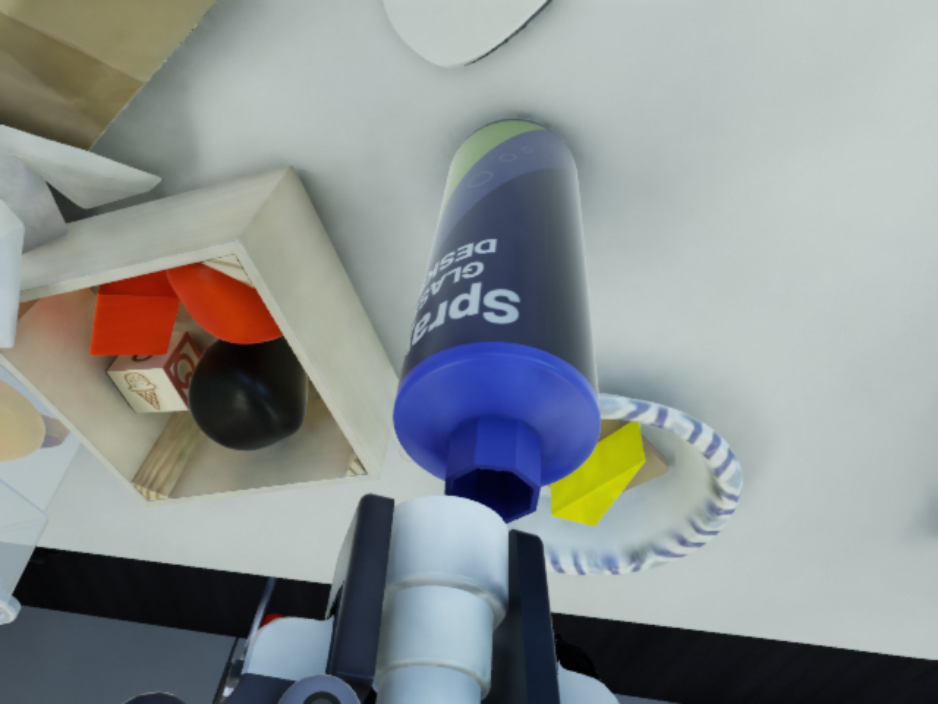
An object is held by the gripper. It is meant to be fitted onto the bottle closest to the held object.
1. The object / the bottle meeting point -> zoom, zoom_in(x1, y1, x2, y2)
zoom_in(210, 274, 640, 704)
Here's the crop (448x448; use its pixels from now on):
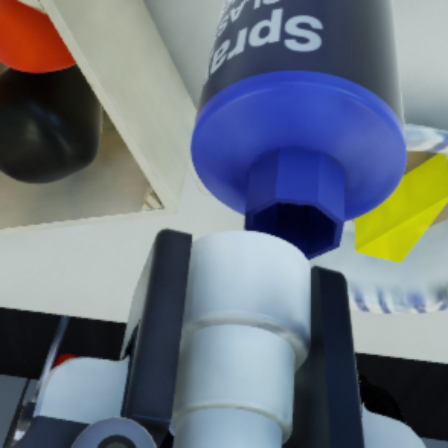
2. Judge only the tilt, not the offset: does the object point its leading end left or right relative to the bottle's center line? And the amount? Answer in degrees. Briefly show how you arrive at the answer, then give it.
Leading end at (243,270)
30 mm back along its center line: (230,425)
If it were straight, that would be at (224,425)
The difference has a component of 6.9 px right
At about 5.93 px/mm, that's 6.9 / 5.93 = 1.2 mm
Its back end leans asin(1.2 / 30) = 2° that way, so its leading end points left
Final answer: Left, 2°
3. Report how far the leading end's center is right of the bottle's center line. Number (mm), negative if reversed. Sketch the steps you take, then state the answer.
Leading end at (243,270), bottle at (293,231)
Gap along the axis ≈ 9.6 mm
Pushed straight on, it lands at (248,231)
Its miss has a component of 44.4 px left
Scale that way ≈ 4.69 px/mm
Offset = 44.4 / 4.69 = 9.5 mm
Final answer: -9.5
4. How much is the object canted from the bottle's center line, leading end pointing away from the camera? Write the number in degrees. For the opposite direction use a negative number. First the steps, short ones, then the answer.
If it were straight, the object would be seen about 57° from end-on
It's seen about 57° from end-on
Its back end leans 57 - 57 = 0°
Final answer: 0
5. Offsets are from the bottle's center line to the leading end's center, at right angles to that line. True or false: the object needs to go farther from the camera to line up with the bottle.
False
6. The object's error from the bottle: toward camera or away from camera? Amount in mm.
Away from camera, 1.7 mm.
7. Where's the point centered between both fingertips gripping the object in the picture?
(240,282)
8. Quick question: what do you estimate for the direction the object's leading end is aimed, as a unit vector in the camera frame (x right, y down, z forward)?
[0.04, -0.65, 0.76]
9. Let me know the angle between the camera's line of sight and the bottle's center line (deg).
54°
